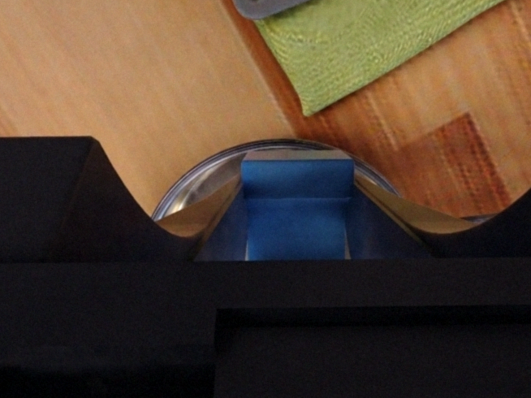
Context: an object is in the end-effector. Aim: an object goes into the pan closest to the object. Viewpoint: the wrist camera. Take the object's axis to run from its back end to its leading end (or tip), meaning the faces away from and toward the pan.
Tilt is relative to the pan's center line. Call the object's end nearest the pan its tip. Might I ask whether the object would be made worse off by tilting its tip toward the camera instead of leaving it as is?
No

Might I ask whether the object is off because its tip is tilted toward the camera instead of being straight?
No

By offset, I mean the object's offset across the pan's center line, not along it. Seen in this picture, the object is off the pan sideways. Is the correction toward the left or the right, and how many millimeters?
Toward the left, 4.3 mm

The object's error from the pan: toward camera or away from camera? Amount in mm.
Toward camera, 16.2 mm.

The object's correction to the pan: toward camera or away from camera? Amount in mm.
Away from camera, 16.2 mm.

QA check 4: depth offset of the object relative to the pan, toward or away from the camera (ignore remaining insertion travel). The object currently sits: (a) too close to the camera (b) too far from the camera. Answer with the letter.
a
